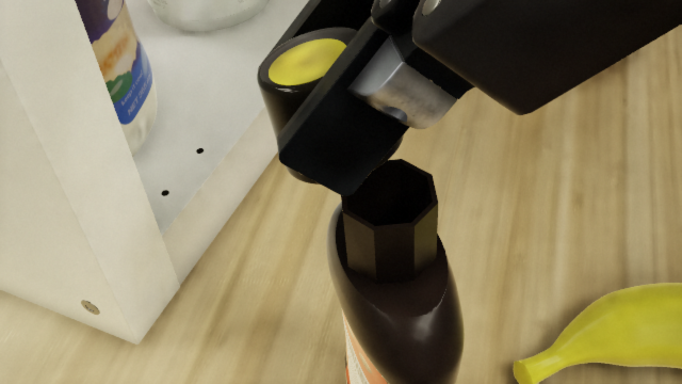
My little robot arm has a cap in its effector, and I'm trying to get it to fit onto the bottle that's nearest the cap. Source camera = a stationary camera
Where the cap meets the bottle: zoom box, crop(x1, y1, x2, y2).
crop(210, 40, 480, 310)
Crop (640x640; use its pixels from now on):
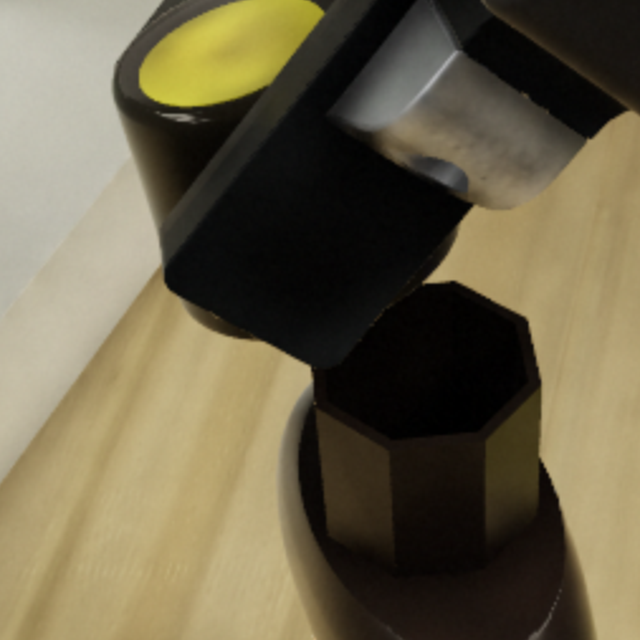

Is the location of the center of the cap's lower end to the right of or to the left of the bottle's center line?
Left

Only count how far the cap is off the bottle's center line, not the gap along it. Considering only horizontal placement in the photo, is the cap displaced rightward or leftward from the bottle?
It's displaced leftward.

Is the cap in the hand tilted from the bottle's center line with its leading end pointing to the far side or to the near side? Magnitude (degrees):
8° to the near side

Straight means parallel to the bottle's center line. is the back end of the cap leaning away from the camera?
yes

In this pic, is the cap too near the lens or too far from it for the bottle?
Too far

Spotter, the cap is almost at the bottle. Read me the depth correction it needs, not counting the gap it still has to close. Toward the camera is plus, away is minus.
+6.6 mm

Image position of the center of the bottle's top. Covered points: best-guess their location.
(423, 362)

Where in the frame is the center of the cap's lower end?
(318, 245)

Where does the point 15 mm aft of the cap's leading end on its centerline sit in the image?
(276, 130)

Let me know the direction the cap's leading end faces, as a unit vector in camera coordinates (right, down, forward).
[0.29, 0.75, 0.60]

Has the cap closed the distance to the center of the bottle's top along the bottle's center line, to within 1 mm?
No

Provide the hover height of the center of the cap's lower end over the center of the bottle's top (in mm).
12.2

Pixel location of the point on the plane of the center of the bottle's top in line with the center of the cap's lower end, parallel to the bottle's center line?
(325, 325)

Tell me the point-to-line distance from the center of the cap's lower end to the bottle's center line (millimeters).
12.6
